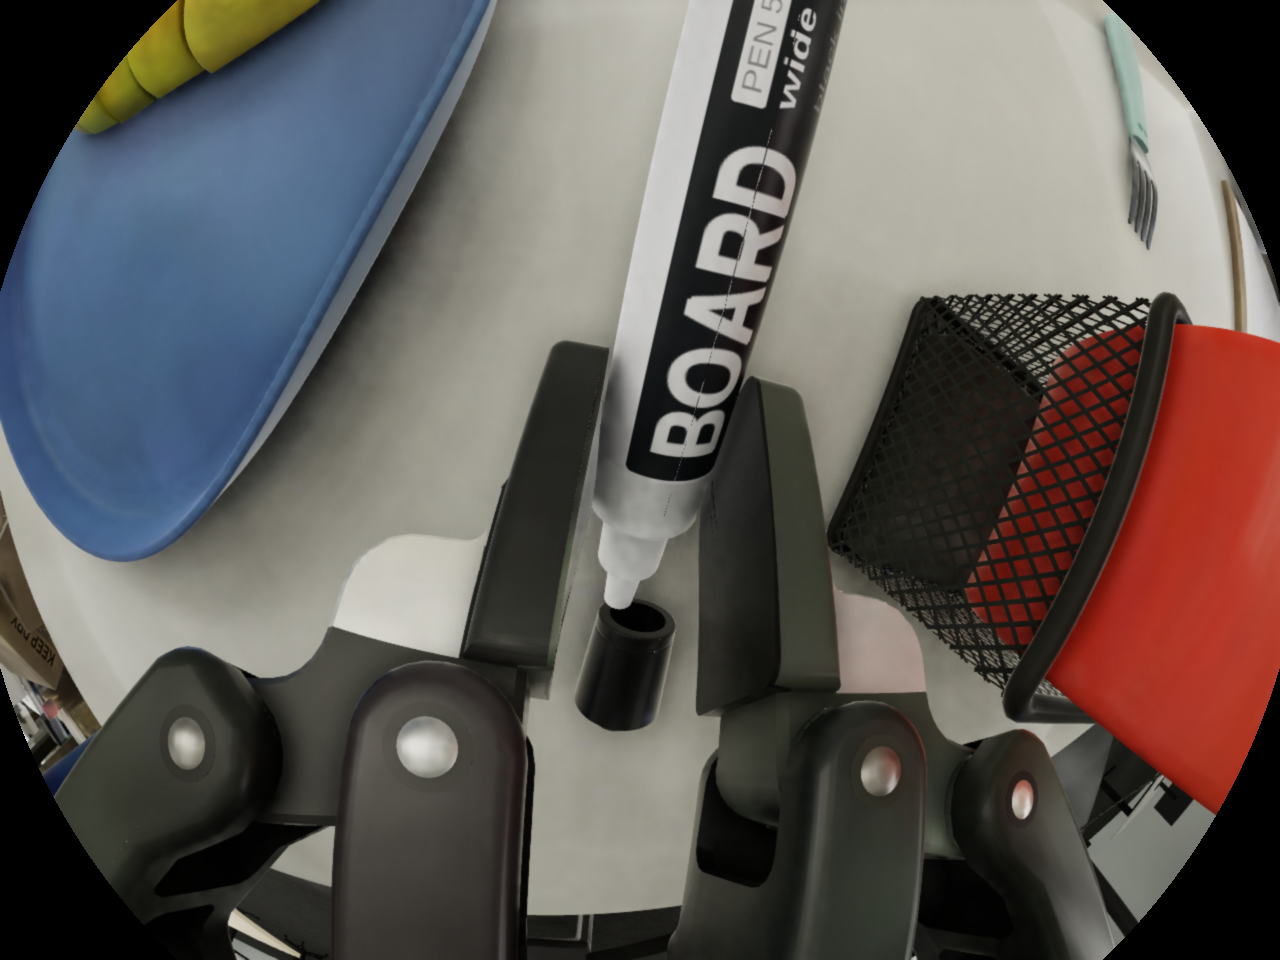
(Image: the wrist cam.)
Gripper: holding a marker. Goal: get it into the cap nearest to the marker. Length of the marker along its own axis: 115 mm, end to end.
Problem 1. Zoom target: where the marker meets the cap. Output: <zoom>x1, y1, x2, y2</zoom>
<zoom>510, 460, 750, 700</zoom>
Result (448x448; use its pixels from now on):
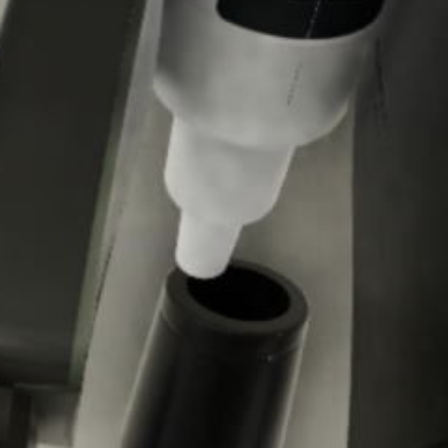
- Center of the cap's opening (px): [238, 292]
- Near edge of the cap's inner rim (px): [233, 319]
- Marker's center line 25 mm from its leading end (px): [250, 72]
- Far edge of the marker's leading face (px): [205, 244]
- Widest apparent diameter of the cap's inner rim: 106 px
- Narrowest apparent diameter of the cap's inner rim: 52 px
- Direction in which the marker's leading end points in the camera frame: [-0.19, 0.79, 0.58]
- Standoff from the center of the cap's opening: 3.2 mm
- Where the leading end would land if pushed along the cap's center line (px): [194, 290]
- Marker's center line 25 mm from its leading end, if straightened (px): [252, 25]
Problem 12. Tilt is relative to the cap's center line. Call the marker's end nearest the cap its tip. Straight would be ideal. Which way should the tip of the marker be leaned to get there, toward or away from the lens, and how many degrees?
Toward the lens, 21.8°
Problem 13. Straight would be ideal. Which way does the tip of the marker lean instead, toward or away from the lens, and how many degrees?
Away from the lens, 21.8°
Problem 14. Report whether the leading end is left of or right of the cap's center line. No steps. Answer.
Left
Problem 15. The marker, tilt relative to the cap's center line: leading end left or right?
Left
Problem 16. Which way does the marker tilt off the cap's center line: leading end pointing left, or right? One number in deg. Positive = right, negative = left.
-2.0
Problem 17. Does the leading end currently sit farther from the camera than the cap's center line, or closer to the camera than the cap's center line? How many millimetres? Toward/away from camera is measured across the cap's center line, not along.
Closer, 1.8 mm
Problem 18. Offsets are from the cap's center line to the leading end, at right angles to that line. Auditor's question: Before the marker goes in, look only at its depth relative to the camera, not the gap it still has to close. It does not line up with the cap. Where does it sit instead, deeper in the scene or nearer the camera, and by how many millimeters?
Nearer the camera, 1.8 mm
